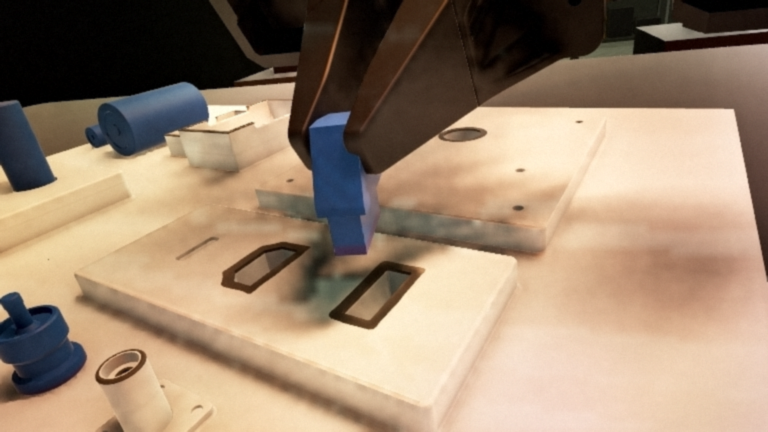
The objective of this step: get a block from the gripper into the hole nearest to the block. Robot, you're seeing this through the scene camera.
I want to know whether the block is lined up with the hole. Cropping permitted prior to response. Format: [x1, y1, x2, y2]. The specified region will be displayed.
[130, 50, 500, 420]
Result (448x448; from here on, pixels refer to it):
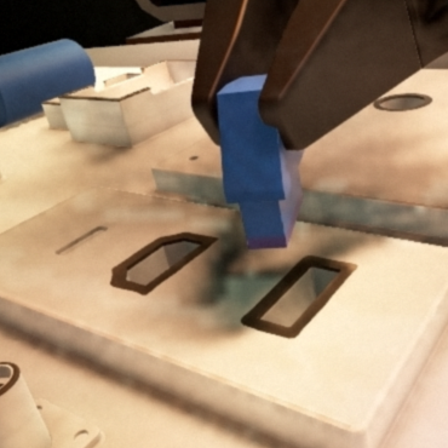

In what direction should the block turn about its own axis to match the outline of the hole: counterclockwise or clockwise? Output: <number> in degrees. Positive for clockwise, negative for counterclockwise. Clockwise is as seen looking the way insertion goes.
22.9

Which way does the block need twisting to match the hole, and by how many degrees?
Clockwise, 22.9°

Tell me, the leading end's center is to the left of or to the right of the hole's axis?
Left

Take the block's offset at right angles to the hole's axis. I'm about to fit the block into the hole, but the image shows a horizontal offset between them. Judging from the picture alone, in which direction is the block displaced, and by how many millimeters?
Left, 2.1 mm.

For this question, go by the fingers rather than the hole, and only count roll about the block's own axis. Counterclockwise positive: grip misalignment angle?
+20.2°

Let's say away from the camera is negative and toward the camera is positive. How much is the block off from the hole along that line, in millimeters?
-2.0 mm

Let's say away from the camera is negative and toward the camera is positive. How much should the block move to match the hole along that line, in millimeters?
+2.0 mm

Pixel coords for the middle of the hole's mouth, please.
[301, 292]

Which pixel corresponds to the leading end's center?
[278, 221]

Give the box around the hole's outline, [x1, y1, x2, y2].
[255, 262, 342, 328]

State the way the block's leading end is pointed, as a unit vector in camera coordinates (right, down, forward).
[0.14, 0.89, 0.44]

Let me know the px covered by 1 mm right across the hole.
5.3

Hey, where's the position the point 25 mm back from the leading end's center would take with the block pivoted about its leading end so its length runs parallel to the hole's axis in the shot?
[254, 86]

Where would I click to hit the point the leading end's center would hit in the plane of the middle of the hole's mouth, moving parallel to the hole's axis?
[289, 288]

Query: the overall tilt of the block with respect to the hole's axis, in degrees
1.0 degrees
